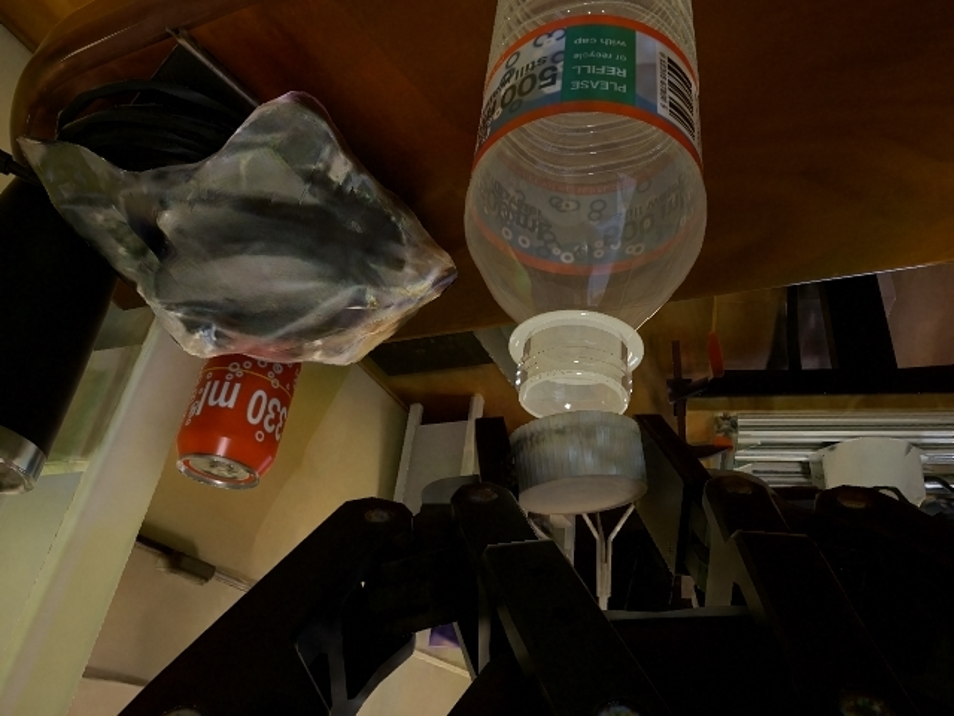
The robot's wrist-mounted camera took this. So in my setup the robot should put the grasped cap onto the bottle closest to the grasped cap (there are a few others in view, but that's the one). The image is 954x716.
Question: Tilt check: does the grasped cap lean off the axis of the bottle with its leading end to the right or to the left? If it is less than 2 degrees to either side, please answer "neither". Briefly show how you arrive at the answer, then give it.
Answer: Leading end at (572, 436)
10 mm back along its center line: (578, 477)
If it were straight, that would be at (570, 476)
The difference has a component of 7.8 px to the right
At about 4.48 px/mm, that's 7.8 / 4.48 = 1.7 mm
Its rear end leans asin(1.7 / 10) = 10° that way, so its leading end points to the left
Final answer: left

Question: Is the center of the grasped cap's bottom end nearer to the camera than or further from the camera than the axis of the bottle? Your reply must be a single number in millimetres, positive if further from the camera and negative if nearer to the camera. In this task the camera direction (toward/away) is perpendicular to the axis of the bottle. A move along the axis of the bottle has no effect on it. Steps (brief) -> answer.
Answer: Leading end at (572, 436), bottle at (572, 402)
Gap along the axis ≈ 6.0 mm
Pushed straight on, it lands at (574, 413)
Its miss has a component of 10.6 px further from the camera
Scale that way ≈ 1.98 px/mm
Offset = 10.6 / 1.98 = 5.4 mm
Final answer: 5.4

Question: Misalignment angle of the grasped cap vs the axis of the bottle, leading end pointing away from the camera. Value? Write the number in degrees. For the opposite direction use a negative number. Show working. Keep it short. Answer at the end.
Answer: Leading end at (572, 436)
10 mm back along its center line: (578, 477)
If it were straight, that would be at (570, 476)
The difference has a component of 0.9 px further from the camera
At about 1.68 px/mm, that's 0.9 / 1.68 = 0.5 mm
Its rear end leans asin(0.5 / 10) = 3° that way, so its leading end points nearer to the camera
Final answer: -3
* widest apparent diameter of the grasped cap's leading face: 132 px
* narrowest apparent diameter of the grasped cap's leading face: 48 px
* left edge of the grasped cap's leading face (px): (507, 442)
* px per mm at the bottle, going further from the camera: 2.0
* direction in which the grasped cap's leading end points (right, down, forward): [-0.06, -0.88, 0.48]
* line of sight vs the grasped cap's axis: 68 degrees
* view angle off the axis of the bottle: 62 degrees
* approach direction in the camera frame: [0.12, -0.85, 0.51]
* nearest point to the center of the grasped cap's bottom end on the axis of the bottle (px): (571, 425)
